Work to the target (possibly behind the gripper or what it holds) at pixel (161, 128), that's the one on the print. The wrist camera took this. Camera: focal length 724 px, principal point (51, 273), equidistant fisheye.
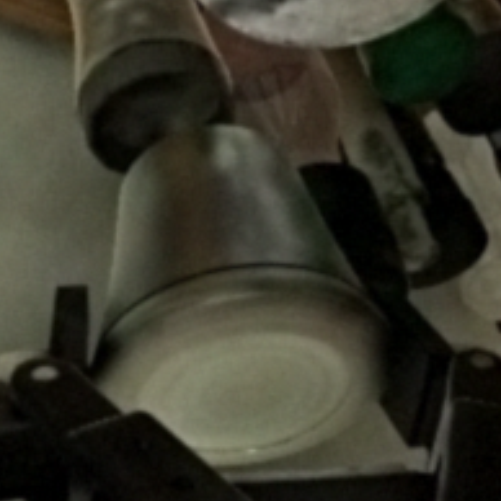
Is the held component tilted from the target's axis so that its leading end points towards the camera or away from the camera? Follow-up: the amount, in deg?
10 deg away

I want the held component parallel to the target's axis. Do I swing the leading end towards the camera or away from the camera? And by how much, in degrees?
10 deg towards

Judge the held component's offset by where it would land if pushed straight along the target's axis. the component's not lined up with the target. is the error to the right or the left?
to the right

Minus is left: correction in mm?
-8.8 mm

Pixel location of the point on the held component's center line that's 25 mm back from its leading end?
(223, 269)

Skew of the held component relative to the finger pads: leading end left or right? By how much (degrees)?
0 deg

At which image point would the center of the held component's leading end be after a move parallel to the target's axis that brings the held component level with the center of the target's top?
(191, 122)

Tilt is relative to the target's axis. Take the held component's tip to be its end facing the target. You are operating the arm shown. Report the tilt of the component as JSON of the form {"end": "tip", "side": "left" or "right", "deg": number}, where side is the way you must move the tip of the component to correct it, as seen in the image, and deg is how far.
{"end": "tip", "side": "left", "deg": 2}

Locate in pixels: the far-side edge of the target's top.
(173, 176)

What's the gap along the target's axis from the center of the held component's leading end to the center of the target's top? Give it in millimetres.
28.7 mm

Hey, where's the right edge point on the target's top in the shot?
(235, 111)

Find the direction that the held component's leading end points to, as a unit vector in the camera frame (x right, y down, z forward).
[0.03, -0.74, 0.68]

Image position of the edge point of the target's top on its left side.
(87, 146)

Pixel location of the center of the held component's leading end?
(210, 199)

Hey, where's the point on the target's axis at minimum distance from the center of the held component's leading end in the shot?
(177, 205)

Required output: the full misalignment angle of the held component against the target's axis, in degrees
10
